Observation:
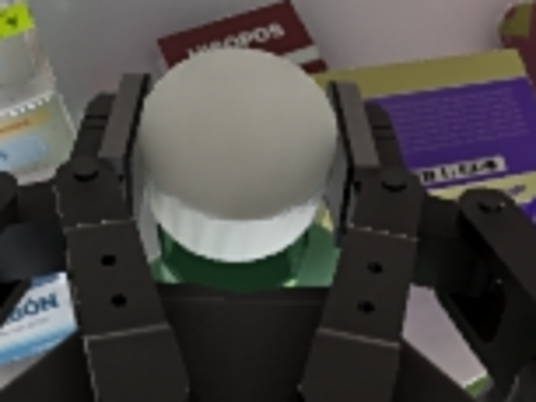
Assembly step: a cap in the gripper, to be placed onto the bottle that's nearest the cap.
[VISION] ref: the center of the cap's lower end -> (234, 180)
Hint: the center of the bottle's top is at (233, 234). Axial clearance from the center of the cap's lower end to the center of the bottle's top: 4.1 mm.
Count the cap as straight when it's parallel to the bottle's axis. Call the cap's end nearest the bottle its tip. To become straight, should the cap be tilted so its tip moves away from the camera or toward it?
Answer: It should be tilted so its tip moves toward the camera.
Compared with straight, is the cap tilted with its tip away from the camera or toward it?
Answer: It's tilted with its tip away from the camera.
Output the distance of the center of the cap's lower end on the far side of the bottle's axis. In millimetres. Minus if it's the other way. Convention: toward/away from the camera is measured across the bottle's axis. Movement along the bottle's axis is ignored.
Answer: +12.5
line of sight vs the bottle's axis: 18 degrees
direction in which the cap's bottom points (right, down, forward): [-0.08, 0.42, 0.90]
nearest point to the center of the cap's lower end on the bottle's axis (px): (233, 228)
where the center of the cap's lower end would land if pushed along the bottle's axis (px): (233, 186)
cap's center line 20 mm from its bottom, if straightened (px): (237, 146)
